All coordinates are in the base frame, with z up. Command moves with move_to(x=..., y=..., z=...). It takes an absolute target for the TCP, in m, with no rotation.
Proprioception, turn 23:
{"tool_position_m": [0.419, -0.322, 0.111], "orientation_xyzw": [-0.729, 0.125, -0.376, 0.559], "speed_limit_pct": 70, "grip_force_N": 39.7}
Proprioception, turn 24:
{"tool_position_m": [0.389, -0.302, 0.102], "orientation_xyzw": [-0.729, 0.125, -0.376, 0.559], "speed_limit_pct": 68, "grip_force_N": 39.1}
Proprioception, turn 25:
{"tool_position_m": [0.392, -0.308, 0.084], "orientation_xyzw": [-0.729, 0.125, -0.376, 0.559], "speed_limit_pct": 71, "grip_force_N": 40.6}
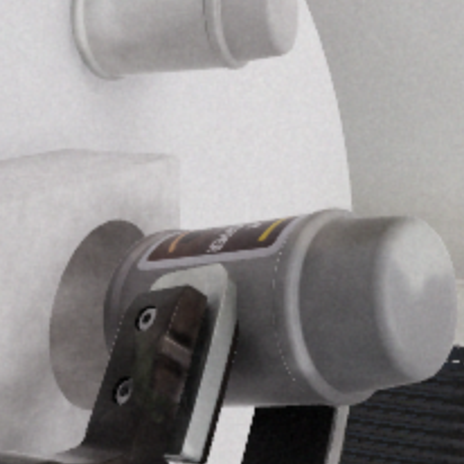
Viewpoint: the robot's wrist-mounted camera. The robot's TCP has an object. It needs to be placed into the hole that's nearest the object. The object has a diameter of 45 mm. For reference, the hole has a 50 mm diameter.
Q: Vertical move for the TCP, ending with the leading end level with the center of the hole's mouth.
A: move_to(x=0.392, y=-0.308, z=0.066)
